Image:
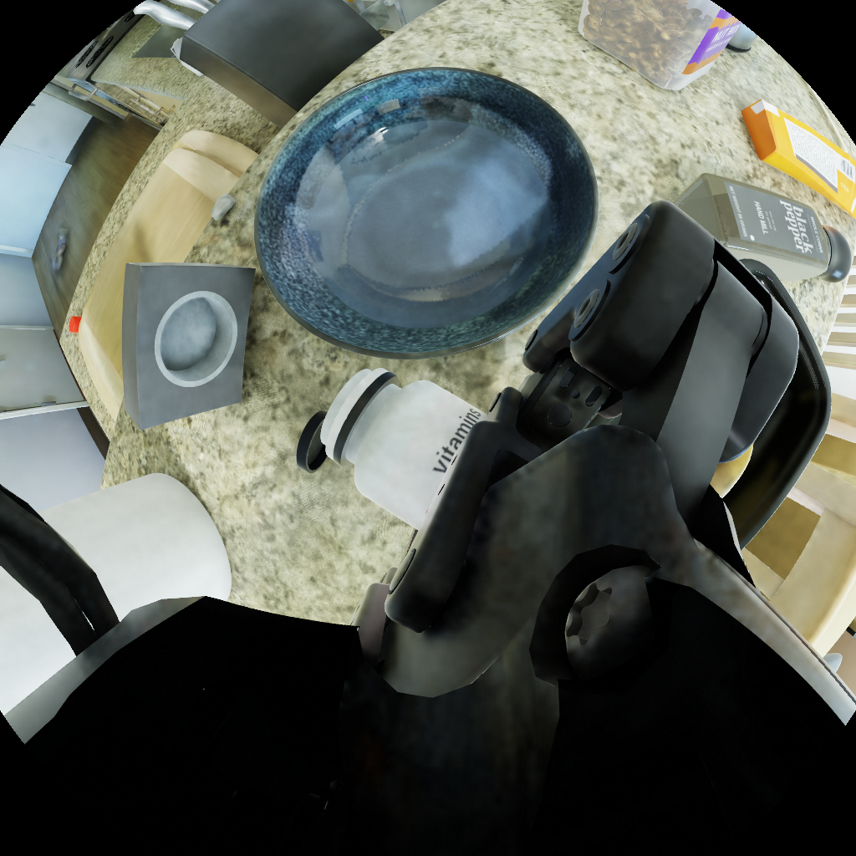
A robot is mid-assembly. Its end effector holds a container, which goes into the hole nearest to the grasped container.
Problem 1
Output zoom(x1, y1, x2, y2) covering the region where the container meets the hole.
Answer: zoom(60, 130, 560, 630)
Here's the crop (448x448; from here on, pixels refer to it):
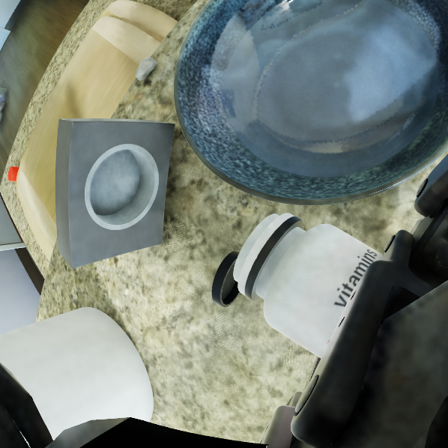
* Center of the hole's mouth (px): (123, 187)
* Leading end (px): (257, 248)
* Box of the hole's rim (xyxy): [89, 149, 154, 225]
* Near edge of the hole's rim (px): (94, 173)
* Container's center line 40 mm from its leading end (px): (335, 296)
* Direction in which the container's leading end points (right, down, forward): [-0.85, -0.52, 0.08]
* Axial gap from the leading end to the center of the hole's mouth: 122.0 mm
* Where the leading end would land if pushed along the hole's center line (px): (124, 183)
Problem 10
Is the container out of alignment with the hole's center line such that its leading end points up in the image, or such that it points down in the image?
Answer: Up
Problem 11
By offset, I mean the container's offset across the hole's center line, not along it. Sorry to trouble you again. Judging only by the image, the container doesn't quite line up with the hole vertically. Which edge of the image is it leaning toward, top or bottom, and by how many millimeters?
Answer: Top, 2.7 mm
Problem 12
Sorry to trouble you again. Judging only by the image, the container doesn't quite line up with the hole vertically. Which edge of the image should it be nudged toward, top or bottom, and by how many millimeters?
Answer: Bottom, 2.7 mm
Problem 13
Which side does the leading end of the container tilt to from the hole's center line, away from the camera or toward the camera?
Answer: Toward
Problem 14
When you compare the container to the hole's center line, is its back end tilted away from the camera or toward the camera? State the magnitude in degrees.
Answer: Away, 15 degrees
